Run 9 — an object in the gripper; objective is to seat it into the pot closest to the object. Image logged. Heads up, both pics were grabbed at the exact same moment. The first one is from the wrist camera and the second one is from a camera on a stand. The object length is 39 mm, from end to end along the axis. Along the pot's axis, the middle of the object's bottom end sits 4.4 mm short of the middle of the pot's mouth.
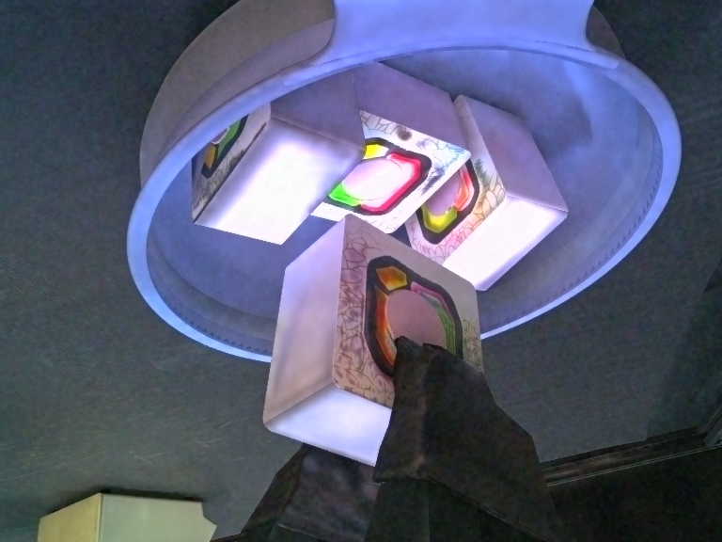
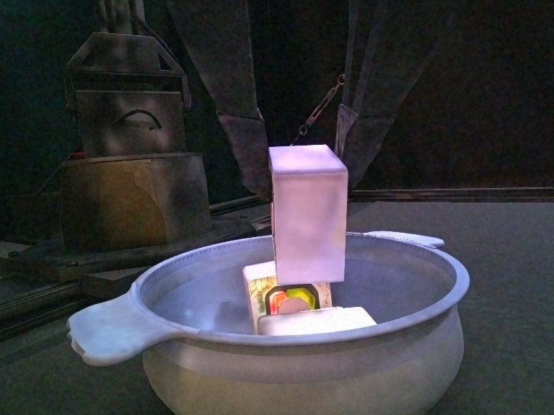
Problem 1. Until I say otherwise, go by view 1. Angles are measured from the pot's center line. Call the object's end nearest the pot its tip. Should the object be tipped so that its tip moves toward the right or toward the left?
Its tip should move toward the left.
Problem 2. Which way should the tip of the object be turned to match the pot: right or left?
Left
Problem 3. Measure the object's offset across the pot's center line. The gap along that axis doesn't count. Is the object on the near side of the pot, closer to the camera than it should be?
Yes
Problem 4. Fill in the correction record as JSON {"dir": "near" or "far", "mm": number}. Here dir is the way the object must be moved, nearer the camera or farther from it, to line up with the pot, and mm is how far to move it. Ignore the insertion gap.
{"dir": "far", "mm": 2.2}
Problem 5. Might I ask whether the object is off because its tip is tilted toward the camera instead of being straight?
No
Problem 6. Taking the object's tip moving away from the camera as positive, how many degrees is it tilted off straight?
9°
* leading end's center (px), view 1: [382, 273]
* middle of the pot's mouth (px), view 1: [406, 256]
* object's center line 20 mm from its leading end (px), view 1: [380, 350]
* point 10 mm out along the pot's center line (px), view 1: [415, 293]
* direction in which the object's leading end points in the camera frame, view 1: [0.04, -0.78, 0.63]
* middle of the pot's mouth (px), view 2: [294, 266]
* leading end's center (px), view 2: [303, 258]
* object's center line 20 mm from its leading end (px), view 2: [303, 208]
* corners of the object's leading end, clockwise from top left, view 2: [272, 238], [324, 235], [343, 283], [277, 287]
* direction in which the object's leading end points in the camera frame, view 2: [0.03, 0.93, 0.36]
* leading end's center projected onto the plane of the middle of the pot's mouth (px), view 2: [304, 269]
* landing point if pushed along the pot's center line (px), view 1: [378, 257]
